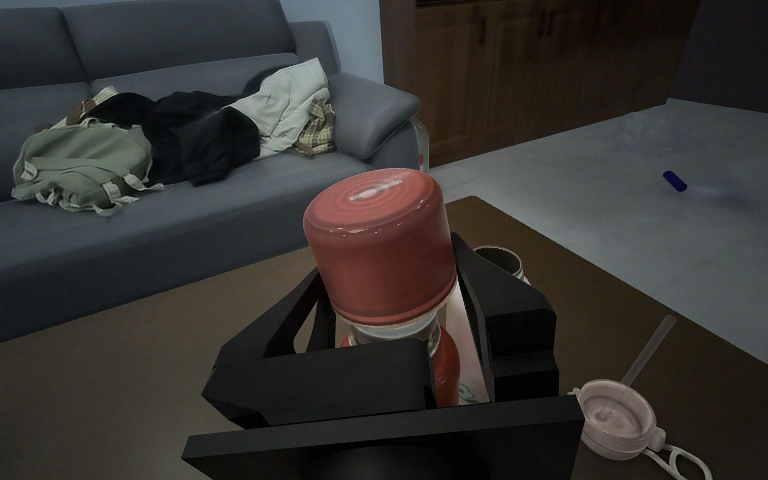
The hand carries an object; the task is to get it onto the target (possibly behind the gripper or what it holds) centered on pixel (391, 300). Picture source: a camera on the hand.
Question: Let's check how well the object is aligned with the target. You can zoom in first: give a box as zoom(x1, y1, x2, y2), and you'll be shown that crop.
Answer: zoom(240, 170, 510, 440)
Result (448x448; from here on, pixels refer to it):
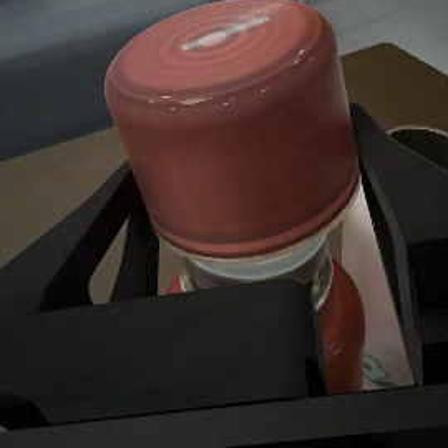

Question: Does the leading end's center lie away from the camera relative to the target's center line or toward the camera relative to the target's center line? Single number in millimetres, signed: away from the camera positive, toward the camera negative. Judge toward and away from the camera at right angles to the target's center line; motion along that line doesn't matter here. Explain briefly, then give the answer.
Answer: Leading end at (253, 185), target at (251, 216)
Gap along the axis ≈ 24.9 mm
Pushed straight on, it lands at (257, 245)
Its miss has a component of 29.7 px toward the camera
Scale that way ≈ 2.13 px/mm
Offset = 29.7 / 2.13 = 13.9 mm
Final answer: -13.9

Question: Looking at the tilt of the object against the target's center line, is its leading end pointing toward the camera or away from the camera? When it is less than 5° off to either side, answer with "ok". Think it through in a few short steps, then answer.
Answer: Leading end at (253, 185)
30 mm back along its center line: (230, 101)
If it were straight, that would be at (248, 100)
The difference has a component of 1.3 px away from the camera
At about 1.92 px/mm, that's 1.3 / 1.92 = 0.7 mm
Its top leans asin(0.7 / 30) = 1° that way, so its leading end points toward the camera
Final answer: ok

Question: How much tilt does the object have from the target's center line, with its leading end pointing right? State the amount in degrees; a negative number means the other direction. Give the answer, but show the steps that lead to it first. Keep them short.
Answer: Leading end at (253, 185)
30 mm back along its center line: (230, 101)
If it were straight, that would be at (248, 100)
The difference has a component of 18.0 px left
At about 3.67 px/mm, that's 18.0 / 3.67 = 4.9 mm
Its top leans asin(4.9 / 30) = 9° that way, so its leading end points right
Final answer: 9
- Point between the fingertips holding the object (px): (248, 142)
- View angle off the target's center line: 48°
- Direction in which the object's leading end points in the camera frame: [0.22, 0.83, 0.52]
